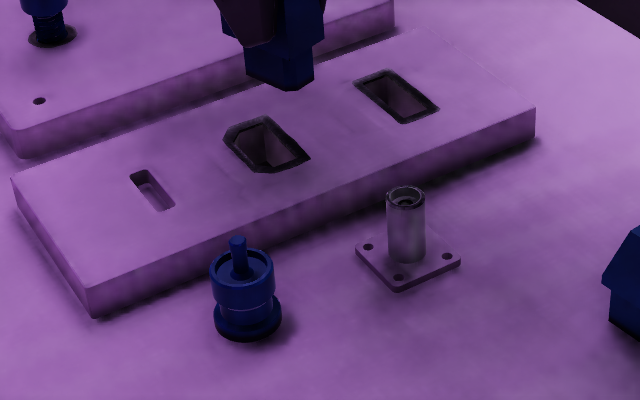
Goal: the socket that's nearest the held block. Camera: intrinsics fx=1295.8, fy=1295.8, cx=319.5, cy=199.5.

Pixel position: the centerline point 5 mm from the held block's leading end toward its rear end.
(275, 57)

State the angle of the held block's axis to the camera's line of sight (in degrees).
59 degrees

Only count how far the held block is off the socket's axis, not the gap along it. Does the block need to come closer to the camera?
Yes.

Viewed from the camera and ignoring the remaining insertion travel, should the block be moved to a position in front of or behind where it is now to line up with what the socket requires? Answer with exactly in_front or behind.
in_front

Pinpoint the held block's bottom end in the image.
(277, 75)

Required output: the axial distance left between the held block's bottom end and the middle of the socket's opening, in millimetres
15.6 mm

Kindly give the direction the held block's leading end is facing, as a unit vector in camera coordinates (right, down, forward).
[0.06, 0.80, 0.60]

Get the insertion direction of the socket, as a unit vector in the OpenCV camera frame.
[0.07, 0.79, 0.61]

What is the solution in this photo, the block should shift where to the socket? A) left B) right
A

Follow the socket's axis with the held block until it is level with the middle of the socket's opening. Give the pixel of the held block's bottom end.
(282, 131)

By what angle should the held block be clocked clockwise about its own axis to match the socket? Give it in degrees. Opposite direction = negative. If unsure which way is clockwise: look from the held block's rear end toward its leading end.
18

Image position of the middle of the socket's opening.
(262, 146)

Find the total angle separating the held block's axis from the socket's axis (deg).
0 degrees
